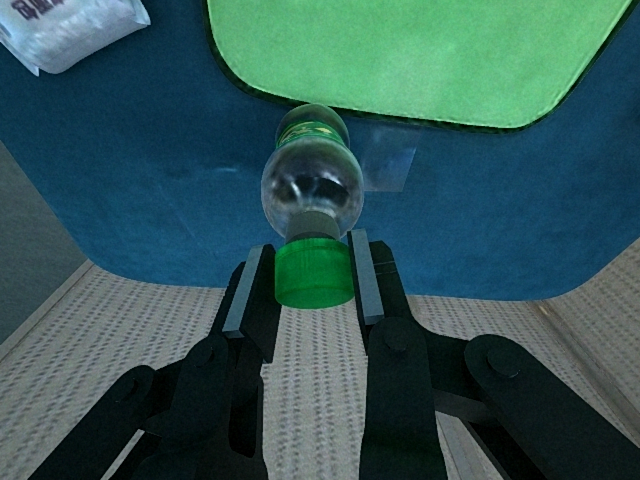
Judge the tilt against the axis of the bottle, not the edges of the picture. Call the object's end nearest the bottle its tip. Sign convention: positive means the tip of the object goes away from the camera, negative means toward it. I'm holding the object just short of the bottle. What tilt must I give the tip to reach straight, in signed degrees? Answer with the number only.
20
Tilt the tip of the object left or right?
Right
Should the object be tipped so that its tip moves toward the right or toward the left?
Its tip should move toward the right.
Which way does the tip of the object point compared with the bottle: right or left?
Left
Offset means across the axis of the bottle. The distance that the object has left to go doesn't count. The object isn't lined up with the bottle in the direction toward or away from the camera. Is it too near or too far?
Too near
